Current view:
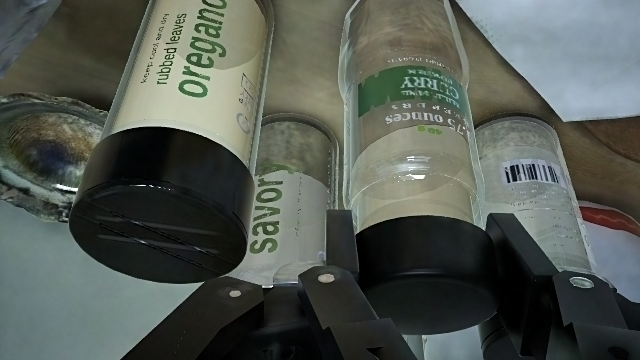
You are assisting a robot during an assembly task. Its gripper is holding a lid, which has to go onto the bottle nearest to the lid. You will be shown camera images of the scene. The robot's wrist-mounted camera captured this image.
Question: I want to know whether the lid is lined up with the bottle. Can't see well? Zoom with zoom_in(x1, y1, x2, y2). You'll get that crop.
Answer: zoom_in(330, 130, 560, 360)
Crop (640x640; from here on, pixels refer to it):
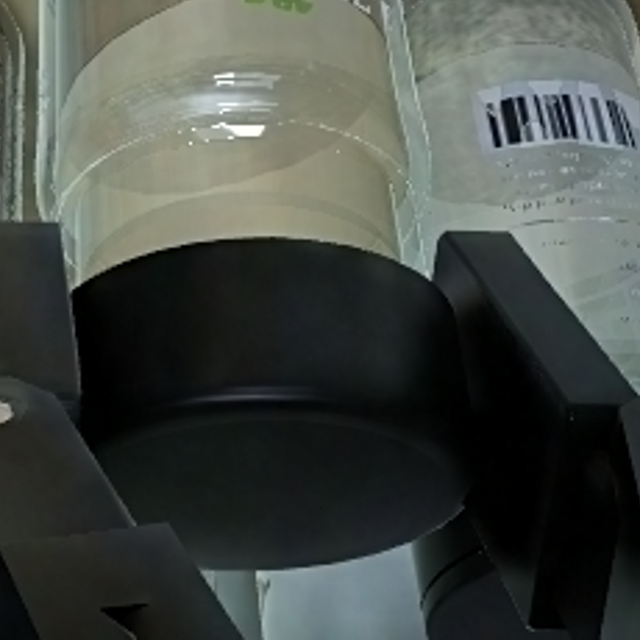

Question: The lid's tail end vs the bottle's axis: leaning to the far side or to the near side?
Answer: Far side

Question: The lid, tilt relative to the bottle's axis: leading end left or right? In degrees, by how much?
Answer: Right, 1°
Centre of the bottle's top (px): (240, 304)
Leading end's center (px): (245, 340)
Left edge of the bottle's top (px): (57, 316)
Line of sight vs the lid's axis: 62°
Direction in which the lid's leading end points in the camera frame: [0.03, -0.82, 0.57]
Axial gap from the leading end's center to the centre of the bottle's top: 4 mm
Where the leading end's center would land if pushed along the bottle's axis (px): (242, 304)
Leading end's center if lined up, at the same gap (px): (243, 339)
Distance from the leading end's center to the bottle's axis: 0 mm
